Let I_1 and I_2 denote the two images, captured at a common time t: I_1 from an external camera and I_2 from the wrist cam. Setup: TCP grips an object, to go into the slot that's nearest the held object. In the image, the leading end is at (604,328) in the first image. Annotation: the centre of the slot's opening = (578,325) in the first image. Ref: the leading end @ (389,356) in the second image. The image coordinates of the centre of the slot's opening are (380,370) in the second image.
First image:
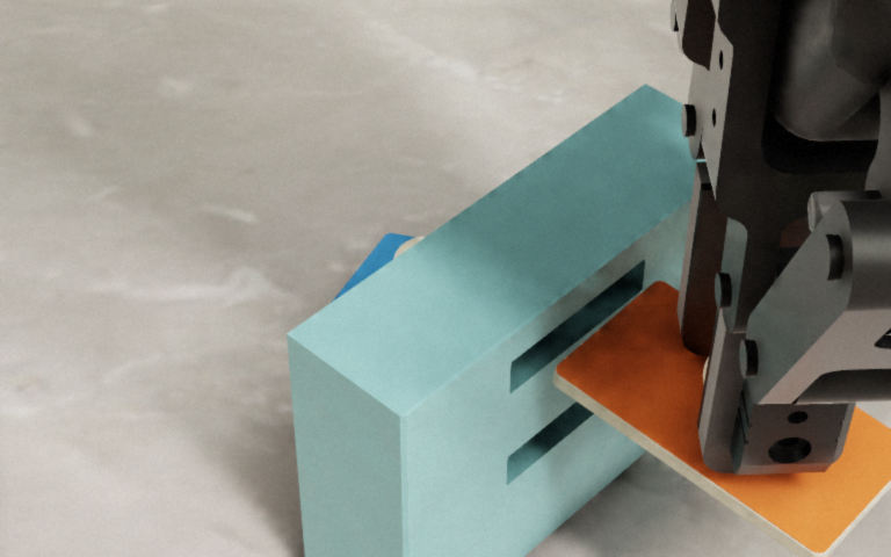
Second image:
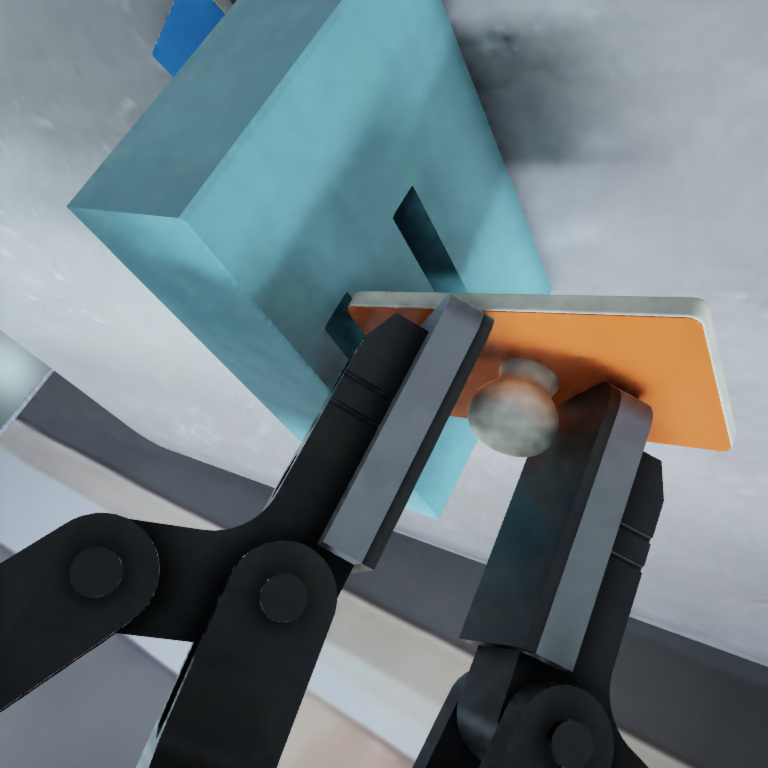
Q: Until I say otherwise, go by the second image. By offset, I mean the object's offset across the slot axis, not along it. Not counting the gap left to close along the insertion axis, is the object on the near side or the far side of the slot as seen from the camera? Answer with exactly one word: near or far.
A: near
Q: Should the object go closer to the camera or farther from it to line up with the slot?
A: Farther
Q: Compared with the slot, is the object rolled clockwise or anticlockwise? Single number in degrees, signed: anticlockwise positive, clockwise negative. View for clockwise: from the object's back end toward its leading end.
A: -2
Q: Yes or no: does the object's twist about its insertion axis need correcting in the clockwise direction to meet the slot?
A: No
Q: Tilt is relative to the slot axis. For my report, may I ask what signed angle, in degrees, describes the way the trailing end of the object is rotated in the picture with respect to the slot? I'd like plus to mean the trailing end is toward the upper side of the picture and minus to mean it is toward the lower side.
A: +6°
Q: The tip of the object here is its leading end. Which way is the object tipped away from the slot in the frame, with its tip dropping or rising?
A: dropping
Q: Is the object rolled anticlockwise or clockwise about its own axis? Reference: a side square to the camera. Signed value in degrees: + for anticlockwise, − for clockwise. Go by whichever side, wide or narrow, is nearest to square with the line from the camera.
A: -34
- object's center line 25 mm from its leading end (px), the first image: (724,409)
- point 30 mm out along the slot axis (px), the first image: (720,416)
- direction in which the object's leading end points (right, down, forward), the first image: [-0.75, -0.52, 0.40]
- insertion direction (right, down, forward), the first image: [-0.72, -0.48, 0.50]
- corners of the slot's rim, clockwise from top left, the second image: (346,290), (426,403), (408,436), (323,328)
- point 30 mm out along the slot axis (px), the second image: (534,405)
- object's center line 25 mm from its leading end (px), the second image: (522,366)
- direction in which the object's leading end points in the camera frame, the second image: [-0.81, -0.09, 0.58]
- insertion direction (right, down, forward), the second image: [-0.79, -0.19, 0.58]
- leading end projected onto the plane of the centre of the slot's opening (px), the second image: (375,353)
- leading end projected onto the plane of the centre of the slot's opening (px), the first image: (591,319)
